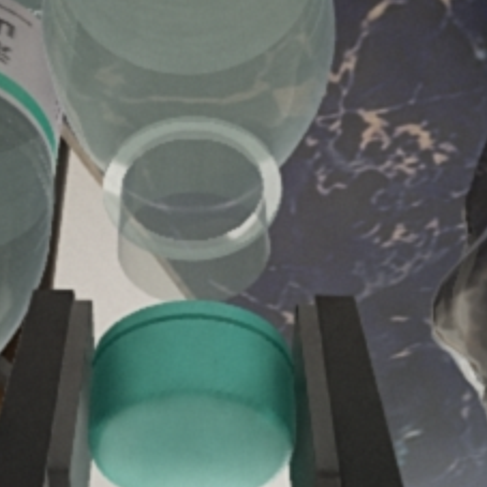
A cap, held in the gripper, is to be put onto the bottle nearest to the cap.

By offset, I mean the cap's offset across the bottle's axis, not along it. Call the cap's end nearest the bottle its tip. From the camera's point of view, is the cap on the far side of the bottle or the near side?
The far side
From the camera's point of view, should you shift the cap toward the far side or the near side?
The near side
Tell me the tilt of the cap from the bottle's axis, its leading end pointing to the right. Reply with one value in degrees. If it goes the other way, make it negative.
1
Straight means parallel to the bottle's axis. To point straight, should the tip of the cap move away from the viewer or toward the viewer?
away
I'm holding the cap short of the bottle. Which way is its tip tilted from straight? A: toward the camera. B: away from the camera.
A
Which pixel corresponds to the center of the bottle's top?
[192, 196]
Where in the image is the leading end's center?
[192, 367]
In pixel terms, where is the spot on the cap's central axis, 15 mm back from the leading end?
[191, 443]
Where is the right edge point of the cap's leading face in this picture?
[292, 367]
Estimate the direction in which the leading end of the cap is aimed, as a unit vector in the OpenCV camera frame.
[-0.02, -0.68, 0.74]
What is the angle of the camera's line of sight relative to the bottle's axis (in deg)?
39°
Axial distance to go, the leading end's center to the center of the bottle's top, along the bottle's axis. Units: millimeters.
28 mm
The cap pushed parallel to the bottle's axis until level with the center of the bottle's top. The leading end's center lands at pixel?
[190, 253]
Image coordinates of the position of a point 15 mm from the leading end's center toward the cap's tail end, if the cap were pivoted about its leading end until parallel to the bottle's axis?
[193, 440]
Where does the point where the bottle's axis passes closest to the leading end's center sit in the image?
[194, 309]
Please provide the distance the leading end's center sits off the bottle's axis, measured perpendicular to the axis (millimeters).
14 mm
